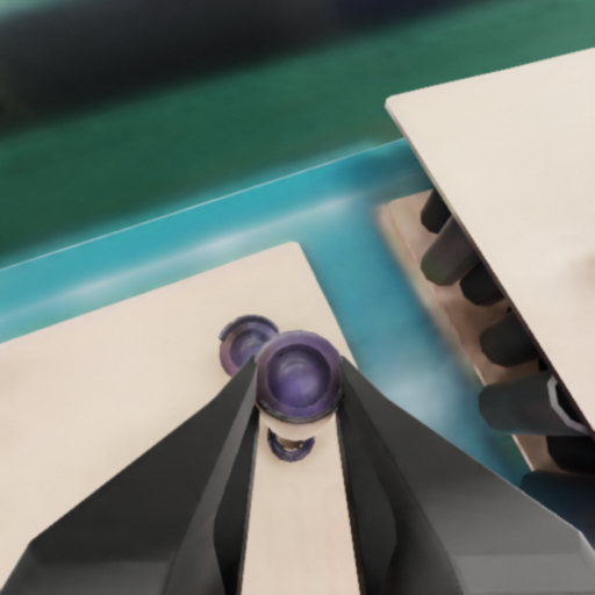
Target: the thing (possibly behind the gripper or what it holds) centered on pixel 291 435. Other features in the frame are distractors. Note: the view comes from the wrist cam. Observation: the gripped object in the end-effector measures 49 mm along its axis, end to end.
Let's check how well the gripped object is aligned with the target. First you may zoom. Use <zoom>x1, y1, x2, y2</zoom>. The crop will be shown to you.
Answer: <zoom>220, 340, 380, 500</zoom>
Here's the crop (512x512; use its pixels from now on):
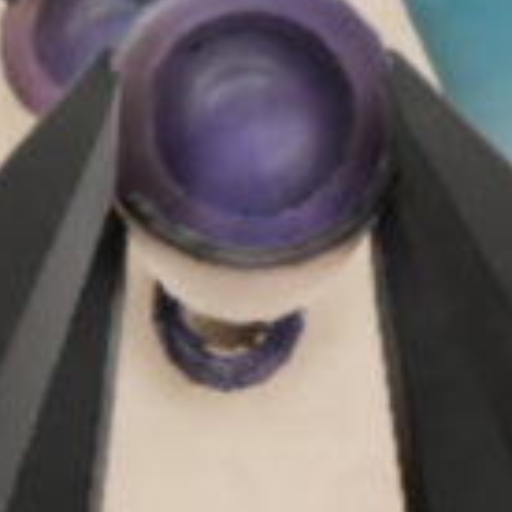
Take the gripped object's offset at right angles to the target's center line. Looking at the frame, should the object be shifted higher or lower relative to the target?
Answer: Lower
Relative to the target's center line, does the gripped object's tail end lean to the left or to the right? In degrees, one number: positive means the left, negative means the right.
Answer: -1
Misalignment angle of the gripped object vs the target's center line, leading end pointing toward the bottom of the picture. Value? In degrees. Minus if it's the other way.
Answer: 6
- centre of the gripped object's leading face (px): (245, 198)
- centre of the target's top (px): (228, 305)
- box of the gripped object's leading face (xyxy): [131, 85, 359, 323]
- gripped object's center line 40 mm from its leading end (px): (250, 118)
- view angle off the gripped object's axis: 11 deg
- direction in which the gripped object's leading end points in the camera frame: [-0.01, 0.48, 0.88]
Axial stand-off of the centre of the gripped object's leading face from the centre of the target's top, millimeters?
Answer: Unclear from nearly end-on: roughly 23 to 42 mm. A side view would help.
